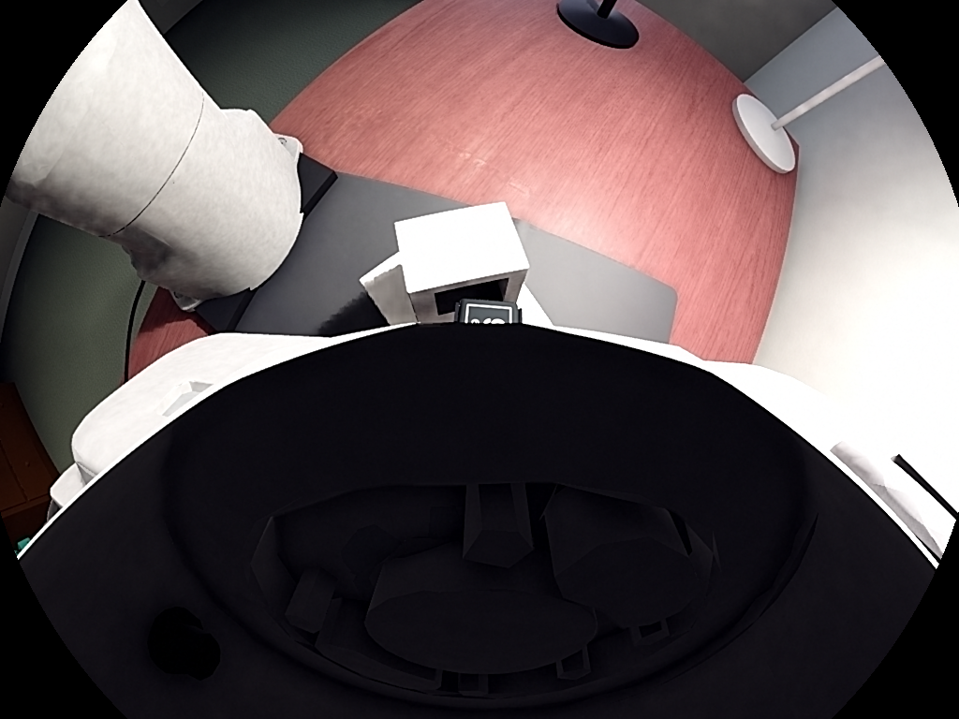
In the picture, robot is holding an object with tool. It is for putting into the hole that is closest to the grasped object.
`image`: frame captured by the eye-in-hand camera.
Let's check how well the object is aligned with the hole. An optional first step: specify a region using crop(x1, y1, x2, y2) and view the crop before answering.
crop(420, 220, 580, 380)
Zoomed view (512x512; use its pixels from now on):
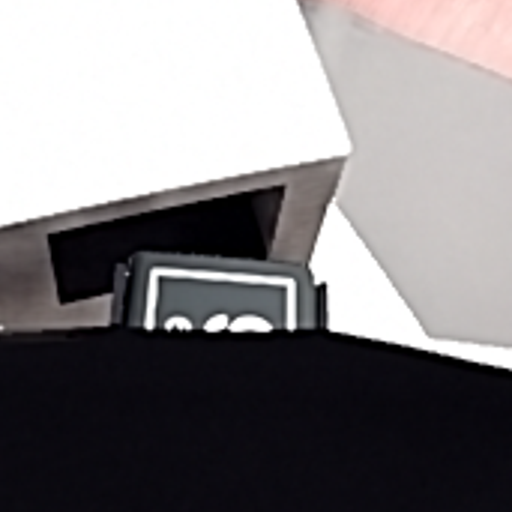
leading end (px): (219, 290)
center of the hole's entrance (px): (166, 246)
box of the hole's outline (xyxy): [46, 183, 287, 305]
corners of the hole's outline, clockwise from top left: (46, 234), (287, 183), (268, 259), (59, 305)
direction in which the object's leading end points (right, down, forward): [0.05, -0.87, 0.50]
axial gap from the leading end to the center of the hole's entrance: 7.7 mm
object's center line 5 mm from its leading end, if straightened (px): (228, 322)
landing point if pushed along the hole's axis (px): (205, 243)
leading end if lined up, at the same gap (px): (180, 294)
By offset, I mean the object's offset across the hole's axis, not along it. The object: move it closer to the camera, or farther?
Closer
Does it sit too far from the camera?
Yes.
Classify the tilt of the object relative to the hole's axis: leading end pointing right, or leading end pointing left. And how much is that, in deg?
15.4 degrees right
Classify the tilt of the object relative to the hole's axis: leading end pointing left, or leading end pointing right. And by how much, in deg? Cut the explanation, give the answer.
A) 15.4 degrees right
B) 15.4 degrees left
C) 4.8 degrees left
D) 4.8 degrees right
A
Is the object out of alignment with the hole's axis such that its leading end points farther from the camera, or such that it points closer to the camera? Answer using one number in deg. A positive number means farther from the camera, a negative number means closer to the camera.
17.0
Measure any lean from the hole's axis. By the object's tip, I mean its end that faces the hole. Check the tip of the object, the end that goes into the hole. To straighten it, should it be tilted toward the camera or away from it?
Toward the camera
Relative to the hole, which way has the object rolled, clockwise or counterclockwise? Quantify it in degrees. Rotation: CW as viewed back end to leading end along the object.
2.2 degrees clockwise
